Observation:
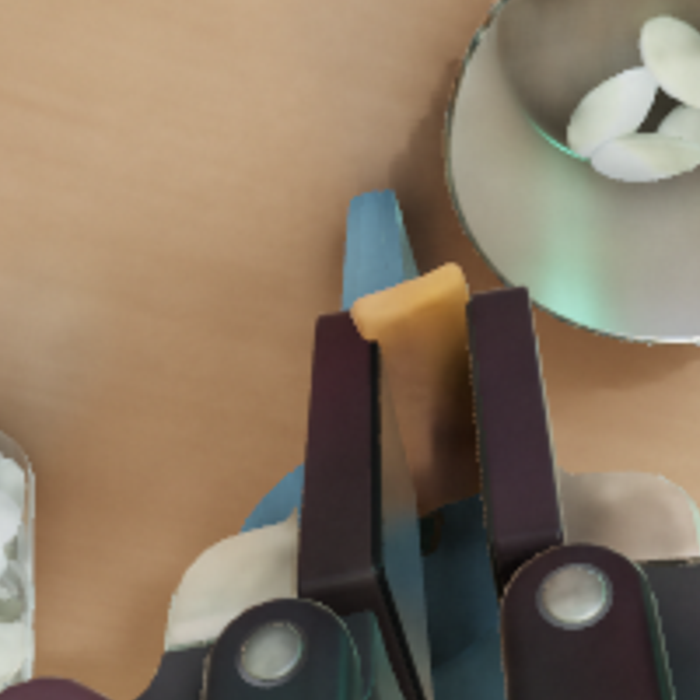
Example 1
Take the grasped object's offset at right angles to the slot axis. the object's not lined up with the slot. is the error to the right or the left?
to the right
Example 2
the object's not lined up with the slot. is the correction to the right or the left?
to the left
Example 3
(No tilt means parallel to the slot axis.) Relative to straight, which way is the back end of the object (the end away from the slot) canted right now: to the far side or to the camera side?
Far side
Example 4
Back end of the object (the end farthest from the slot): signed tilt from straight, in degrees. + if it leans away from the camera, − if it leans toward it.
3.0°
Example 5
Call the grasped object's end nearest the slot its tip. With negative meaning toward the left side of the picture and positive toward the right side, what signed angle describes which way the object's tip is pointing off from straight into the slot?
-4.7°
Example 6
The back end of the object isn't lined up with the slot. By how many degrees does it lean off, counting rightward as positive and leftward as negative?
+4.7°
